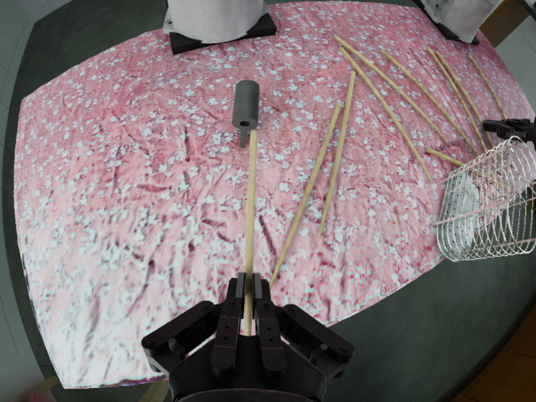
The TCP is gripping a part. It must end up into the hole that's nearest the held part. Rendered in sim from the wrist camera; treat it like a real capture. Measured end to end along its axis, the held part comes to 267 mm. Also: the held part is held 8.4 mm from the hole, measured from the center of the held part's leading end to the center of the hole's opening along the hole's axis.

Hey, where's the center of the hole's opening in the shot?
[244, 123]

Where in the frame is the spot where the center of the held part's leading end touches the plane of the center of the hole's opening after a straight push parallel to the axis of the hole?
[254, 123]

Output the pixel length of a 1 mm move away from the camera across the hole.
0.5

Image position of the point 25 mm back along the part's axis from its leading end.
[253, 153]

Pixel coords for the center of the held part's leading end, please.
[254, 130]

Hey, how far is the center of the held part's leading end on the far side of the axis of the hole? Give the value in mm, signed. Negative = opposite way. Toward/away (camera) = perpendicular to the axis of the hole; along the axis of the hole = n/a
-2.4

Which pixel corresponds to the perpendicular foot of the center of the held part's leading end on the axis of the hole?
[244, 130]

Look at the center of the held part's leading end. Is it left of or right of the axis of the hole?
Right

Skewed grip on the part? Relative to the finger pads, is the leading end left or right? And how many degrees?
1° left

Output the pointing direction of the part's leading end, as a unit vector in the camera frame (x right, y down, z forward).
[0.02, -0.98, 0.21]
